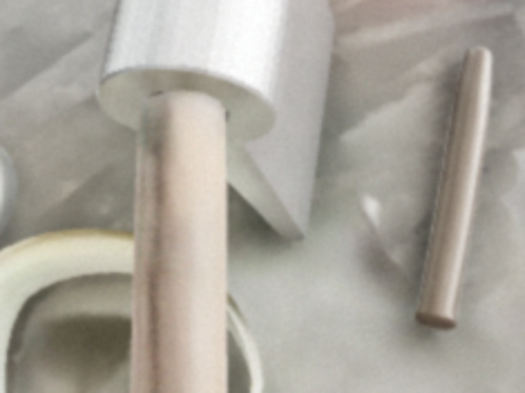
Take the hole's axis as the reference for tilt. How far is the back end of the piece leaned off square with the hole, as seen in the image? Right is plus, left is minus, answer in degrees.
8°
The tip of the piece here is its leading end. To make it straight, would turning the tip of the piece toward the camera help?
Yes
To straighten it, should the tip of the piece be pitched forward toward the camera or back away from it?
The tip should be pitched forward toward the camera.
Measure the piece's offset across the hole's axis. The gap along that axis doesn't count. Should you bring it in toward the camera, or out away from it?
Out away from it
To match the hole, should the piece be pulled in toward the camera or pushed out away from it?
Pushed out
